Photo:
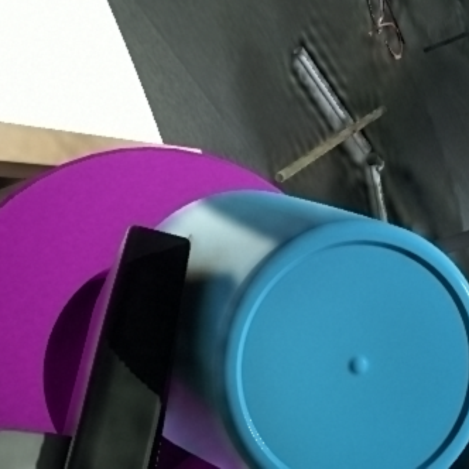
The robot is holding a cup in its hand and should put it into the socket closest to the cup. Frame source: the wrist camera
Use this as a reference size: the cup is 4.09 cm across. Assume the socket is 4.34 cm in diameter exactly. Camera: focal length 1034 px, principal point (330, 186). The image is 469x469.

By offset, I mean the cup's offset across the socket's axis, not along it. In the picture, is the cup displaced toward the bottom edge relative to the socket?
No

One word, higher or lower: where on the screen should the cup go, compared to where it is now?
lower

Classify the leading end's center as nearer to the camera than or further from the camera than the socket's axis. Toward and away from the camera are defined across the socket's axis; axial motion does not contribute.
further

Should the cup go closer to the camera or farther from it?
Closer

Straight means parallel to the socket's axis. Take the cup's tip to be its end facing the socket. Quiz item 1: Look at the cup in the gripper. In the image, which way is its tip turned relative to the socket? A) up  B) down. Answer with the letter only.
A

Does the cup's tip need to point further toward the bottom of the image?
Yes

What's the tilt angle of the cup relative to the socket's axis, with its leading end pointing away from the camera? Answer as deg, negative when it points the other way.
8.1

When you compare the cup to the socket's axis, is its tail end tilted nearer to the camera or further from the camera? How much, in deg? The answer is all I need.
nearer, 8.1 degrees
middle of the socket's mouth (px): (164, 371)
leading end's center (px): (248, 324)
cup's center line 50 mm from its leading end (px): (349, 362)
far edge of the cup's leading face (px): (373, 301)
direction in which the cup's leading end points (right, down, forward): [-0.29, 0.05, 0.96]
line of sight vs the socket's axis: 14.6 degrees
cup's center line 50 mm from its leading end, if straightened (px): (397, 286)
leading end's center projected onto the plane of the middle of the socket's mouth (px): (179, 341)
